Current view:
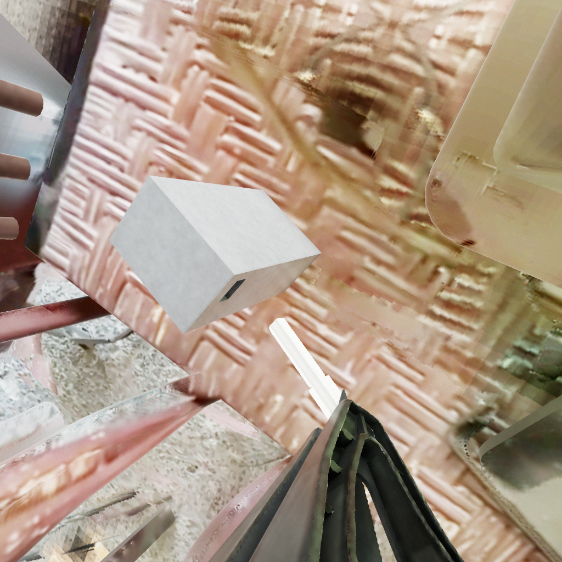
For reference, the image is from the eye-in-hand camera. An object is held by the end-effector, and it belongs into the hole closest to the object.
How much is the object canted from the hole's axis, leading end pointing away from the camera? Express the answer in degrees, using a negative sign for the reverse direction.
10
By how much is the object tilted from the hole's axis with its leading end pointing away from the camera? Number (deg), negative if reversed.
10
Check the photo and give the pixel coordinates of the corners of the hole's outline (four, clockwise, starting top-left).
(236, 281), (246, 278), (228, 299), (218, 302)
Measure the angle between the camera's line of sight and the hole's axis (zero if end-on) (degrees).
75 degrees
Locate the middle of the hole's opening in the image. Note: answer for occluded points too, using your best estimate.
(232, 290)
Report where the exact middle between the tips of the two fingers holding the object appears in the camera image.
(344, 427)
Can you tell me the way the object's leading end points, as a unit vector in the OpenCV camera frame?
[-0.56, -0.74, 0.37]
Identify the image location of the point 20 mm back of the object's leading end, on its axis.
(310, 372)
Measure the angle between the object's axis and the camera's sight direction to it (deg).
72 degrees
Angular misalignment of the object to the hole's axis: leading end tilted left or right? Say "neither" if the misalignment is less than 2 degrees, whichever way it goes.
Right
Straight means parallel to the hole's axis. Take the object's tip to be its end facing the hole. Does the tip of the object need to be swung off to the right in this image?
No.
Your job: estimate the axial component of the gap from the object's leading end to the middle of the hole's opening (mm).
17.7 mm
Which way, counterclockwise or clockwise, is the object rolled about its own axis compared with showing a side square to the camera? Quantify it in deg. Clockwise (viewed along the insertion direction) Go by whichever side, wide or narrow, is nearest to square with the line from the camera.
Counterclockwise, 31 degrees
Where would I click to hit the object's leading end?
(275, 322)
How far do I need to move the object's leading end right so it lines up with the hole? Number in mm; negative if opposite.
-4.1
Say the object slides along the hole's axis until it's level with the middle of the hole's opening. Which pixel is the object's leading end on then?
(241, 282)
